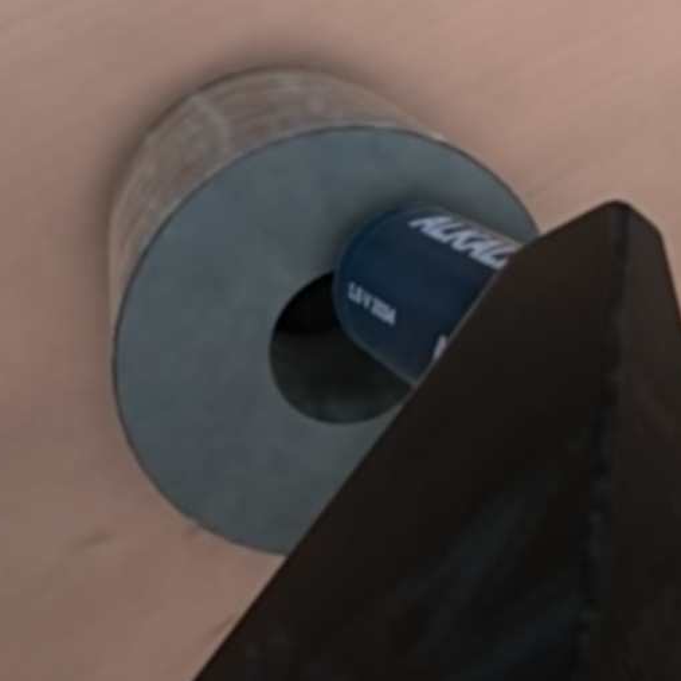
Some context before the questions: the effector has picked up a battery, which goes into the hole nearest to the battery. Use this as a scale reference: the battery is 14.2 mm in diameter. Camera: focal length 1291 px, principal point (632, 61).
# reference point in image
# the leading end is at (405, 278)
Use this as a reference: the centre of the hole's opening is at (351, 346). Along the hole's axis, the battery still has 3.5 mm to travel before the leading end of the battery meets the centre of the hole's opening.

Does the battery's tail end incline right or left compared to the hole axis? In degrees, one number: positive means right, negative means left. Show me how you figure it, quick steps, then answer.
Leading end at (405, 278)
10 mm back along its center line: (455, 307)
If it were straight, that would be at (430, 309)
The difference has a component of 25.2 px right
At about 11.72 px/mm, that's 25.2 / 11.72 = 2.2 mm
Its tail end leans asin(2.2 / 10) = 13° that way, so its leading end points left
Final answer: +13
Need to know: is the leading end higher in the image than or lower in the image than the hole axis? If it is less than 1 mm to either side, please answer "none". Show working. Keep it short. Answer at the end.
Leading end at (405, 278), hole at (351, 346)
Gap along the axis ≈ 3.5 mm
Pushed straight in, it lands at (397, 268)
Its miss has a component of 72.5 px up in the image
Scale that way ≈ 10.43 px/mm
Offset = 72.5 / 10.43 = 7.0 mm
Final answer: Higher
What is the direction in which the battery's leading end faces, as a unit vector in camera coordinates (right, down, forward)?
[-0.57, -0.11, 0.82]
